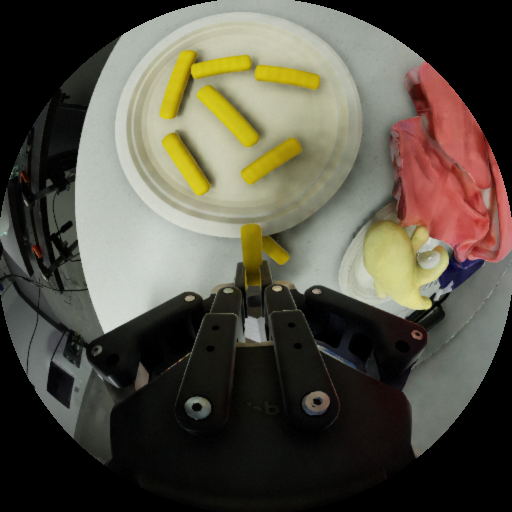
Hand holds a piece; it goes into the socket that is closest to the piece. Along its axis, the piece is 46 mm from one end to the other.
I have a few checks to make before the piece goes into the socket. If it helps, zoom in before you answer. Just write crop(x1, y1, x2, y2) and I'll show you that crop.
crop(190, 200, 310, 320)
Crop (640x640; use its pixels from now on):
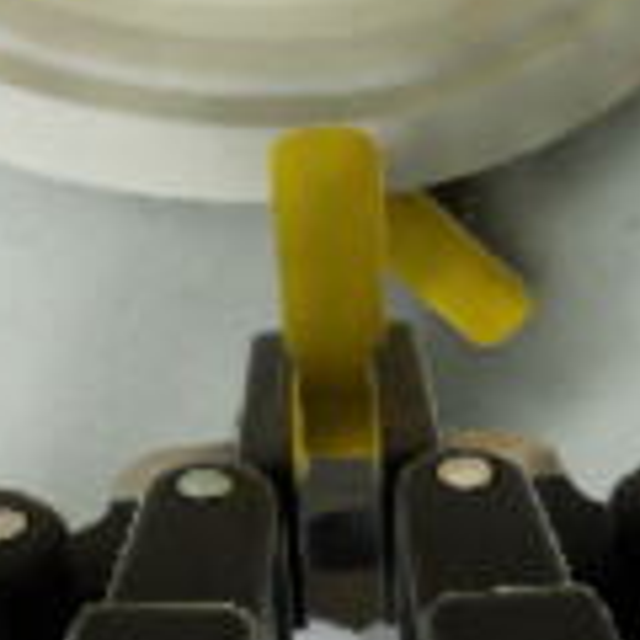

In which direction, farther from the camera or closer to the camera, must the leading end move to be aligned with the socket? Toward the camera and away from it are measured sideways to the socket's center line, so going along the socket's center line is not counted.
Closer

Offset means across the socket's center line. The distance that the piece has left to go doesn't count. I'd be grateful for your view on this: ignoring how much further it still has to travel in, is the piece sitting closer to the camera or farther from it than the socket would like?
farther

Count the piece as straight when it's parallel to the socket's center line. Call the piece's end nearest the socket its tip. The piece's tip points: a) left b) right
a

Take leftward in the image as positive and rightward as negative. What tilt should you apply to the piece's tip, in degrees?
-4°

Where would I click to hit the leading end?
(341, 443)

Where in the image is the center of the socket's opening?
(350, 538)

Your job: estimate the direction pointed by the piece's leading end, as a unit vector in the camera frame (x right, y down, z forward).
[0.03, 0.81, 0.58]

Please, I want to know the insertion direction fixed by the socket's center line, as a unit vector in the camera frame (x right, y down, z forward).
[0.10, 0.82, 0.57]

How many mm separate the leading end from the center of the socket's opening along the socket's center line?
12 mm

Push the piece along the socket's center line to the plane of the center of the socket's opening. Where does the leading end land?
(350, 504)

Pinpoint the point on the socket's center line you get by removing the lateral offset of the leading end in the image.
(341, 478)
